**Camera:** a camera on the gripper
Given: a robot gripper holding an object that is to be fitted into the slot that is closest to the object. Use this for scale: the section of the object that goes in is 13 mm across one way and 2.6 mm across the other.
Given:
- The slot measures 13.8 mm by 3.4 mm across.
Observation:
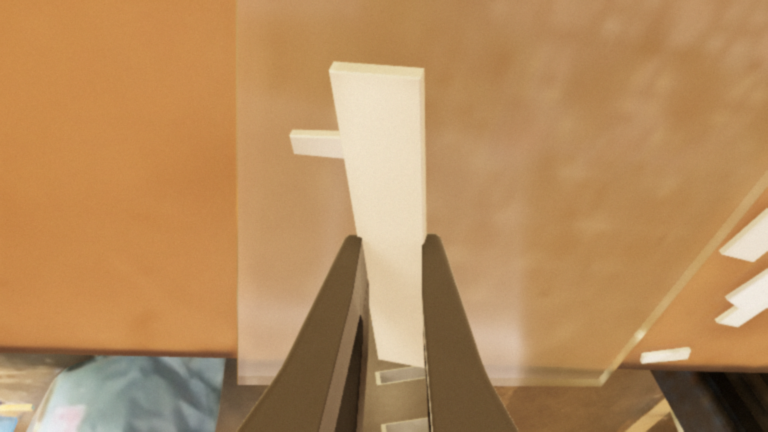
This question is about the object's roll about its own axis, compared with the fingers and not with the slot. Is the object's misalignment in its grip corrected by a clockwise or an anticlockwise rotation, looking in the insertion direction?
Anticlockwise

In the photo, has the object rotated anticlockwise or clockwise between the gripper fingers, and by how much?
It has rotated 11.3° clockwise between the fingers.

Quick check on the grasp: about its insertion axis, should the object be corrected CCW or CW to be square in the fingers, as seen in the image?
CCW

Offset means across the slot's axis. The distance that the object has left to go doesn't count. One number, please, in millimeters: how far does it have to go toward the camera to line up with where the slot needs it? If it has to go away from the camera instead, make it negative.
+3 mm

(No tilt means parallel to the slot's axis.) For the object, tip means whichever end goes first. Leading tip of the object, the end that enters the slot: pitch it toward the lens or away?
Toward the lens

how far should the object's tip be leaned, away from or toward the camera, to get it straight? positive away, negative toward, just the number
-5.6°

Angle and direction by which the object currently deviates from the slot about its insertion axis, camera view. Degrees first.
21.0° clockwise

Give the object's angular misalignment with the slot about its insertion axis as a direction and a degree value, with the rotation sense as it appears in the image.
clockwise 21.0 deg
